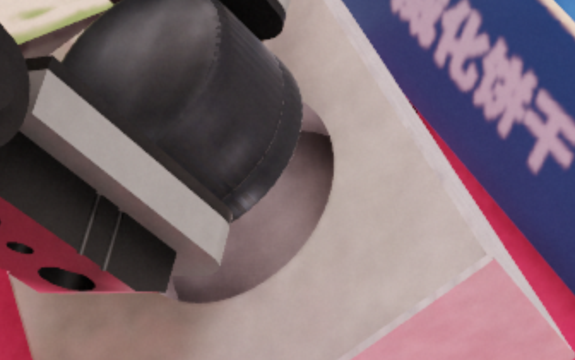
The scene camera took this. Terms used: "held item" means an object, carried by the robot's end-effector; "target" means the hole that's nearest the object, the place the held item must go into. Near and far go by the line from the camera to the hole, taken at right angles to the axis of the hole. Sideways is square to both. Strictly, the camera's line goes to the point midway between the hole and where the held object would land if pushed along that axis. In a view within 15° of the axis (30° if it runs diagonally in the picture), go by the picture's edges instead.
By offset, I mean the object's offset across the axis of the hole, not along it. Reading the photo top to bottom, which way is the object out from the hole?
Toward the top

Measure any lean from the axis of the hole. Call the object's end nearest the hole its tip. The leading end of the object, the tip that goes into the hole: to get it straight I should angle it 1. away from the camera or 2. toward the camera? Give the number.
1

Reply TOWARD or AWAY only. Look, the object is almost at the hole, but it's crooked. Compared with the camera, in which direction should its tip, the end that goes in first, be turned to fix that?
AWAY
